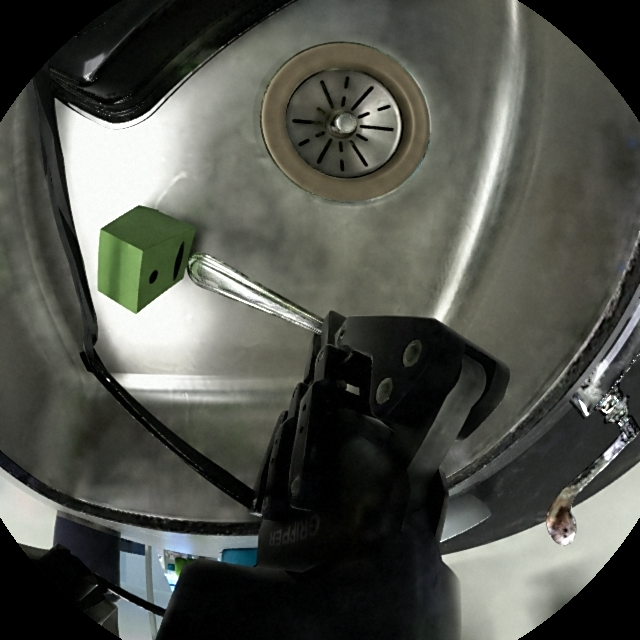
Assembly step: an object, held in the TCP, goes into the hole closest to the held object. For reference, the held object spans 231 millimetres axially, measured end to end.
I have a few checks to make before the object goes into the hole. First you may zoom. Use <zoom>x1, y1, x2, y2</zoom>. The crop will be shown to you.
<zoom>130, 190, 270, 330</zoom>
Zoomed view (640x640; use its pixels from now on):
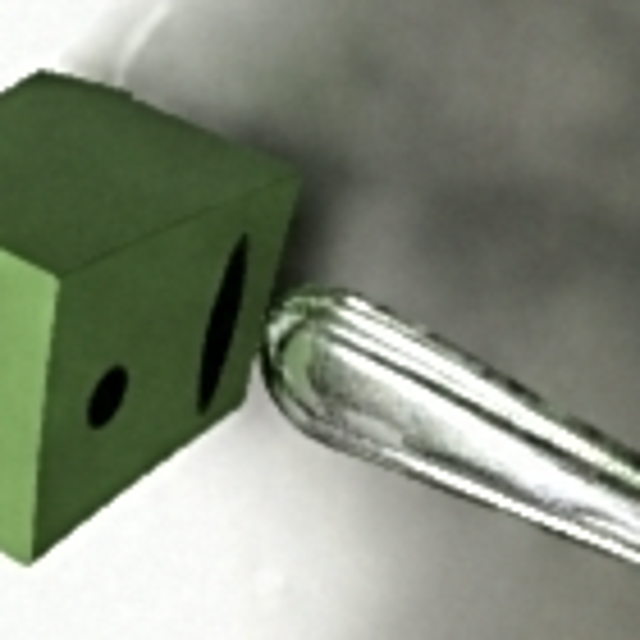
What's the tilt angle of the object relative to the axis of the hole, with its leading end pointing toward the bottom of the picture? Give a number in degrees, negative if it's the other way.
0
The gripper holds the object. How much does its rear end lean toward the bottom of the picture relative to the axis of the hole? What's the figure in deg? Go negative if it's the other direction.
0
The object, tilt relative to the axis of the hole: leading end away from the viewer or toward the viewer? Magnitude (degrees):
0°
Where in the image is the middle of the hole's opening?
(221, 327)
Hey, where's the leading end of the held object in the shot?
(263, 331)
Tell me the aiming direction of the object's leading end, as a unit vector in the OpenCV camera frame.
[-0.89, -0.43, -0.15]
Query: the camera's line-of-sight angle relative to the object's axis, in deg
67
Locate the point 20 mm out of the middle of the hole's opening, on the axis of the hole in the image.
(343, 387)
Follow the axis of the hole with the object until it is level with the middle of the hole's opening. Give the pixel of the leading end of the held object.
(227, 313)
